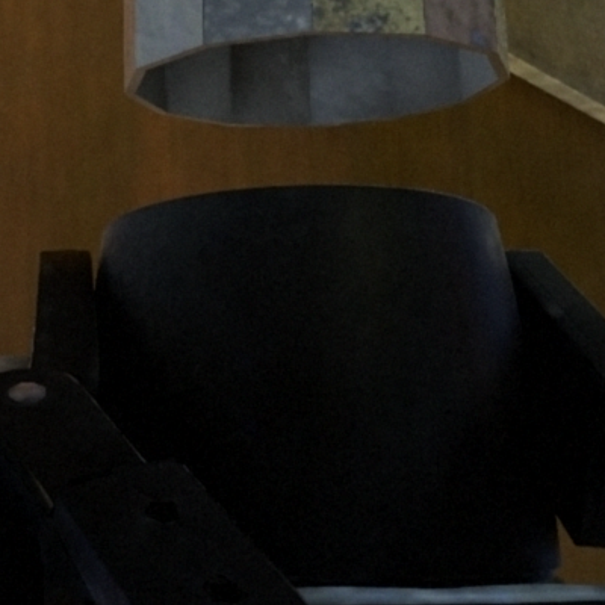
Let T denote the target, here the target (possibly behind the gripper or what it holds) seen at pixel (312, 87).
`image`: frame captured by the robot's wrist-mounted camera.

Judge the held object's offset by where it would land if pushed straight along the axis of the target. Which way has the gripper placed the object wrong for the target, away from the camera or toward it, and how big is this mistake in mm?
Away from the camera, 4 mm.
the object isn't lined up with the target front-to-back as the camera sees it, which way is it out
back, away from the camera
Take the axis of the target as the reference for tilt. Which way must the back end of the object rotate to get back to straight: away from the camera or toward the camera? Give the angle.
Away from the camera, 3°
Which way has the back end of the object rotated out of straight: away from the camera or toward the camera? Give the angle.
Toward the camera, 3°
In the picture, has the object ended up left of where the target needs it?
Yes
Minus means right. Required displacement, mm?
-3 mm
